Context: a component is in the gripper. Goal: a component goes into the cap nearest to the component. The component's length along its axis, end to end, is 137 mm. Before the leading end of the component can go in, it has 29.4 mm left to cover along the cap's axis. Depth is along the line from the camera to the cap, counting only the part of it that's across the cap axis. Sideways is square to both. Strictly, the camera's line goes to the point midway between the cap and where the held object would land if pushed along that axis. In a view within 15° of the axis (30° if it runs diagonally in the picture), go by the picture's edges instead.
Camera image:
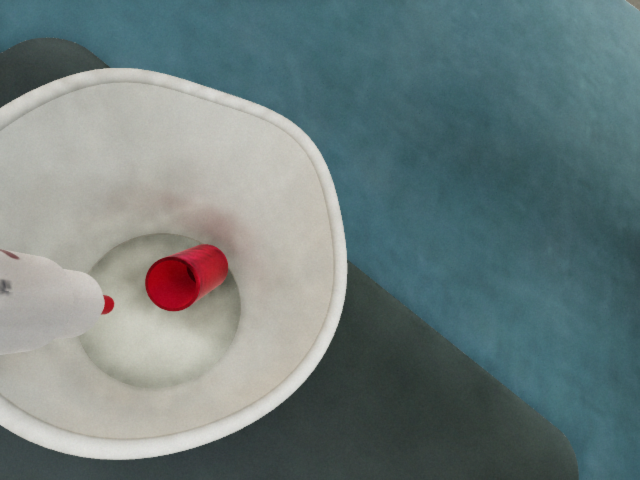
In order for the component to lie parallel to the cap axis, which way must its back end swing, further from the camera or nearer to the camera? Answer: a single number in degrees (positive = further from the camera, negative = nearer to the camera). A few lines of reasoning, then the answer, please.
Leading end at (107, 305)
20 mm back along its center line: (44, 303)
If it were straight, that would be at (40, 336)
The difference has a component of 15.9 px nearer to the camera
At about 5.77 px/mm, that's 15.9 / 5.77 = 2.8 mm
Its back end leans asin(2.8 / 20) = 8° that way, so its leading end points further from the camera
Answer: 8

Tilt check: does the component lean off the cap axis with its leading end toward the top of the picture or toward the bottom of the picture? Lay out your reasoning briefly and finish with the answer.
Leading end at (107, 305)
20 mm back along its center line: (44, 303)
If it were straight, that would be at (40, 336)
The difference has a component of 28.1 px toward the top of the picture
At about 6.19 px/mm, that's 28.1 / 6.19 = 4.5 mm
Its back end leans asin(4.5 / 20) = 13° that way, so its leading end points toward the bottom of the picture
Answer: Down

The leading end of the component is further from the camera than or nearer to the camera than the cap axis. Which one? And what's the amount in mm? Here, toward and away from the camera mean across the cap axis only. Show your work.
Leading end at (107, 305), cap at (172, 284)
Gap along the axis ≈ 29.4 mm
Pushed straight in, it lands at (165, 278)
Its miss has a component of 3.2 px further from the camera
Scale that way ≈ 3.46 px/mm
Offset = 3.2 / 3.46 = 0.9 mm
Answer: Further, 0.9 mm

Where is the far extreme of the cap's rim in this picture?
(150, 294)

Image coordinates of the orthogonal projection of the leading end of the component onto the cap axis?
(116, 313)
